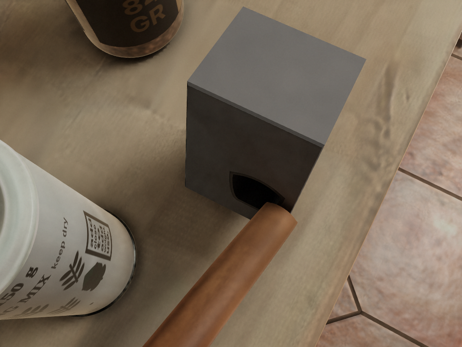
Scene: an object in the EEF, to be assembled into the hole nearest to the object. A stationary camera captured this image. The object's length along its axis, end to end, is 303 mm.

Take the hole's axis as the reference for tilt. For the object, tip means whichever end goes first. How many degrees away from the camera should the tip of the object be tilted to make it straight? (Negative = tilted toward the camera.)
-8.4°
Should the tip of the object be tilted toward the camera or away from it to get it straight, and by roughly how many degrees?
Toward the camera, 8.4°
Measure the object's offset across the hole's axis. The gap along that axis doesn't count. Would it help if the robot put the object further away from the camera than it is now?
No
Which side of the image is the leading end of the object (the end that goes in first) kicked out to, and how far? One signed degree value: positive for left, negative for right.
-9.9°
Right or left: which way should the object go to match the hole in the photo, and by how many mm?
Left, 11 mm
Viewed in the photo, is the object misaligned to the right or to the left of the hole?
Right
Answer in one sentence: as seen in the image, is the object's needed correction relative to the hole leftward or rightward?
Its needed correction is leftward.
